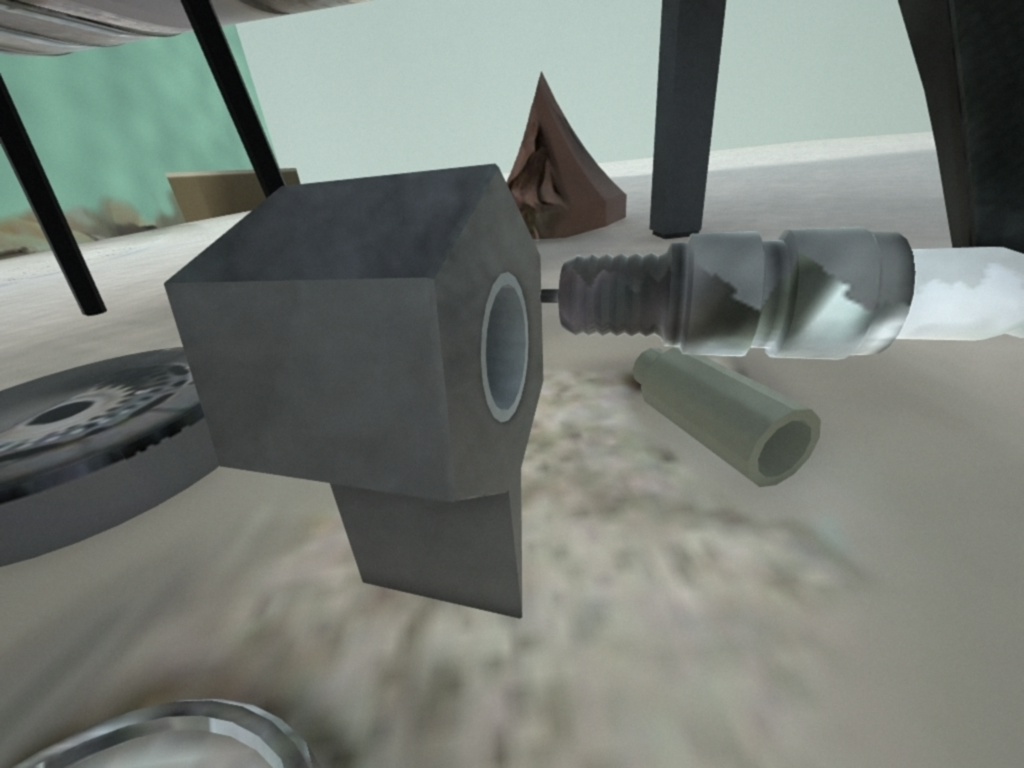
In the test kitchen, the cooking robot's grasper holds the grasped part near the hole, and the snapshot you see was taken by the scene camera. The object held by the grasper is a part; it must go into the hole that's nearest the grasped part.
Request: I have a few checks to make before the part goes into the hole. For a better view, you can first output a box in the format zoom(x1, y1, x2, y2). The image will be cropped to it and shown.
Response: zoom(394, 0, 1024, 630)
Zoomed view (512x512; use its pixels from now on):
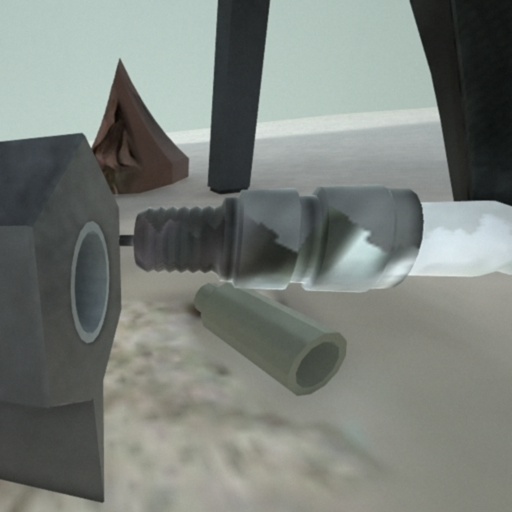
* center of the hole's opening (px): (93, 283)
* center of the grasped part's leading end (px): (117, 240)
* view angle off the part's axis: 76 degrees
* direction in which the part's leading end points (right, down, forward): [-0.95, -0.06, 0.30]
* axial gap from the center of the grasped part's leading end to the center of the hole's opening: 5 mm
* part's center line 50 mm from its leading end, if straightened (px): (404, 238)
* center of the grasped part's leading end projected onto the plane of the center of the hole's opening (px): (95, 240)

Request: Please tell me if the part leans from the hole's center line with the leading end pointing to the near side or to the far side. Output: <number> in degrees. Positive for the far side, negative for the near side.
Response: 0
